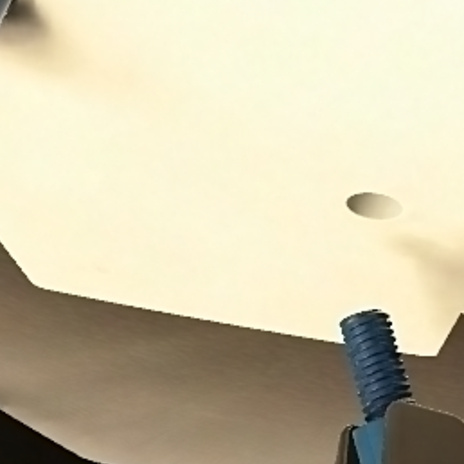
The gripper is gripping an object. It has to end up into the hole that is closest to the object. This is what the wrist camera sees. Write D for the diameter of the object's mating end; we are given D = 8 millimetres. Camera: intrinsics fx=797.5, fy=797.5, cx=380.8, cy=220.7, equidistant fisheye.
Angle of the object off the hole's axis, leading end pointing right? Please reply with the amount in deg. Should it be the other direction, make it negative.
-23

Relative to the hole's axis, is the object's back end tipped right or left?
right

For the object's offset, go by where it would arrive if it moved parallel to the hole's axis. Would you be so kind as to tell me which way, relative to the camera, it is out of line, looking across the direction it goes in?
Away from the camera

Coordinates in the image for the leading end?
x=363, y=318

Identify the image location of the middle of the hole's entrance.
x=374, y=207

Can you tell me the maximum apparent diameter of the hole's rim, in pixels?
55

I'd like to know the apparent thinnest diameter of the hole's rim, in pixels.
26

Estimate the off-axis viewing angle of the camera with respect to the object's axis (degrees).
72

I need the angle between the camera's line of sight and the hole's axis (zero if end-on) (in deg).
62

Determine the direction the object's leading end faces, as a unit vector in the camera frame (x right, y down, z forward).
[-0.26, -0.87, 0.42]

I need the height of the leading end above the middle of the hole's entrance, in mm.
18.0

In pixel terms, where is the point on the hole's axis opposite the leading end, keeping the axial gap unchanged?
x=358, y=310

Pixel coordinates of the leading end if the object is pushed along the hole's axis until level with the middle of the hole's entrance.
x=379, y=217
